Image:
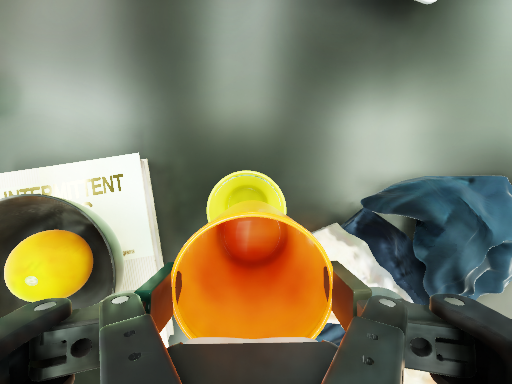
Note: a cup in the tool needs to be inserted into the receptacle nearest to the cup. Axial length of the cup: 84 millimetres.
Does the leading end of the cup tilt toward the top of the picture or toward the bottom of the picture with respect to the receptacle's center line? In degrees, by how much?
Up, 10 degrees
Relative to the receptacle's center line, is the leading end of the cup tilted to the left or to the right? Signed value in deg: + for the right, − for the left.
1
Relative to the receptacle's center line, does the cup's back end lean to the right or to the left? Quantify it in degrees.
Left, 1 degree
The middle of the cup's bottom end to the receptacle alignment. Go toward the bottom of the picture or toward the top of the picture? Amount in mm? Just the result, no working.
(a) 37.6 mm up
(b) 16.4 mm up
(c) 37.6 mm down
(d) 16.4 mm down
b
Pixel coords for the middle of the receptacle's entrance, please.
(246, 210)
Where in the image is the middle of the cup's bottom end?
(251, 233)
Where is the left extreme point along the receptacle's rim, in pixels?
(208, 210)
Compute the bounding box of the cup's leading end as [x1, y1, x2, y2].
[219, 202, 283, 263]
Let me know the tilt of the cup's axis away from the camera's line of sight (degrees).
19 degrees
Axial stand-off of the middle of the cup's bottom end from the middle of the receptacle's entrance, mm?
Can't tell exactly from nearly end-on: roughly 30 to 55 mm. A look from the side would help.
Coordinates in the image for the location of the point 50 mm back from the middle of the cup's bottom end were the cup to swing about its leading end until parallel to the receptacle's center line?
(253, 246)
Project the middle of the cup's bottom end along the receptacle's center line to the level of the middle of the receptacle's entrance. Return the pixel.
(251, 227)
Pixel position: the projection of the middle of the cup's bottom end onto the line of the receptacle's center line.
(246, 213)
